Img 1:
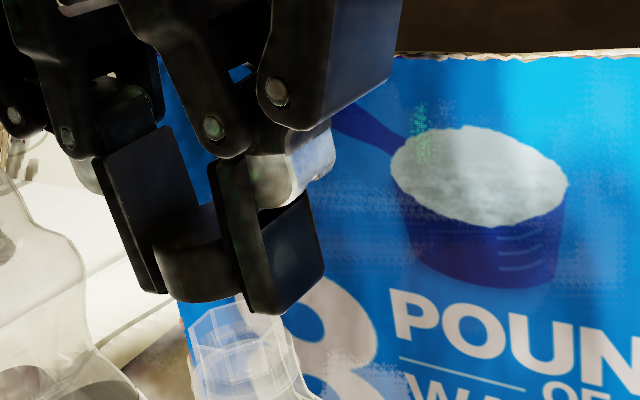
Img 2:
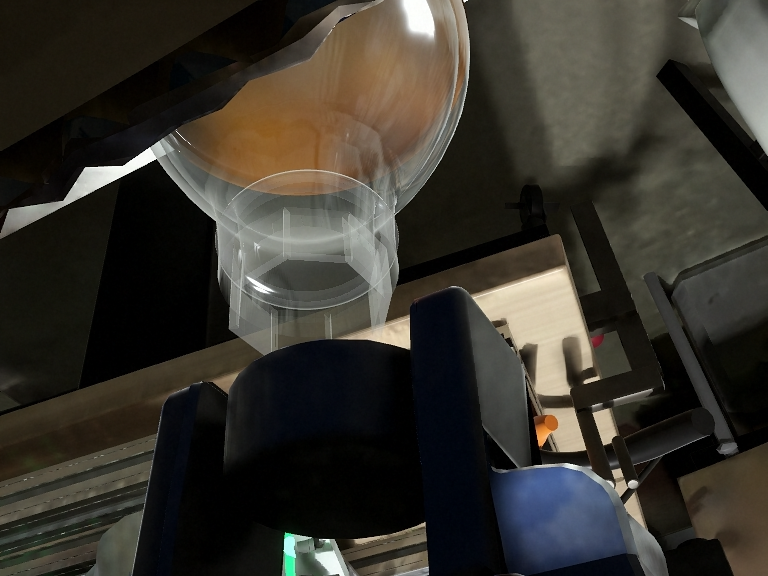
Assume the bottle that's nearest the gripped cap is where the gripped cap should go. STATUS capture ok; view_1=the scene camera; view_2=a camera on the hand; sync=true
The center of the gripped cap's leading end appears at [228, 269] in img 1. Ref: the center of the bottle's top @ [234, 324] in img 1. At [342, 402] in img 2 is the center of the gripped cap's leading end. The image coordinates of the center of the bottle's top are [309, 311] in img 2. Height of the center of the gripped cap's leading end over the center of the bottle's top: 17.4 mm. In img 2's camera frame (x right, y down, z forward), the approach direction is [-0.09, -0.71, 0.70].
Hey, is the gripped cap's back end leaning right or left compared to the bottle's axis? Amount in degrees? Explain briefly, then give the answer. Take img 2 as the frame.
Leading end at [342, 402]
10 mm back along its center line: [342, 471]
If it were straight, that would be at [347, 467]
The difference has a component of 5.3 px left
At about 8.03 px/mm, that's 5.3 / 8.03 = 0.7 mm
Its back end leans asin(0.7 / 10) = 4° that way, so its leading end points right
=> 4° left
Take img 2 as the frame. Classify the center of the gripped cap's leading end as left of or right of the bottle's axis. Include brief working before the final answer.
Leading end at [342, 402], bottle at [309, 311]
Gap along the axis ≈ 17.4 mm
Pushed straight on, it lands at [335, 307]
Its miss has a component of 26.7 px right
Scale that way ≈ 6.87 px/mm
Offset = 26.7 / 6.87 = 3.9 mm
=> right
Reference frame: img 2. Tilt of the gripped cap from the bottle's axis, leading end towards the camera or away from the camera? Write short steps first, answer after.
If it were straight, the gripped cap would be seen about 53° from end-on
It's seen about 59° from end-on
Its back end leans 59 - 53 = 6° away from the camera, so its leading end points towards the camera
=> towards
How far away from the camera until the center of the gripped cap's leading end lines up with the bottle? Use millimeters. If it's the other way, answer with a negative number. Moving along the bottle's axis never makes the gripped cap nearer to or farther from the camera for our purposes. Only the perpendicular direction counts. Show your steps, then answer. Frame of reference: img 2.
Img 2: leading end at [342, 402], bottle at [309, 311]
Img 1: leading end at [228, 269], bottle at [234, 324]
Let g be the gap along the axis, d the offset away from img 2's camera, and s the offset to the right in img 2
s ≈ 3.9 mm
In img 2 it looks 12.2 mm out along the axis: 0.73 g + 0.68 d - 0.01 s = 12.2
In img 1 it looks 1.5 mm across the axis (right is positive): -0.97 d + 0.23 s = 1.5
Solving: g = 17.3 mm, d = -0.6 mm
=> 0.6
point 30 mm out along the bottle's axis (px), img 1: [209, 217]
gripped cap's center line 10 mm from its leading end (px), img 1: [214, 232]
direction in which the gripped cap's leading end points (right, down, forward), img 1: [0.27, 0.89, 0.36]
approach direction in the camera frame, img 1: [0.15, 0.91, 0.39]
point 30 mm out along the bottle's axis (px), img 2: [317, 490]
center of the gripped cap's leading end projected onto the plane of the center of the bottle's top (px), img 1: [241, 329]
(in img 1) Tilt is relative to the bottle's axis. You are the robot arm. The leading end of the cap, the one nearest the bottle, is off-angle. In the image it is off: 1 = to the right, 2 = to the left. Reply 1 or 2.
1
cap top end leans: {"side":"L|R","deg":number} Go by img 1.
{"side":"L","deg":7}
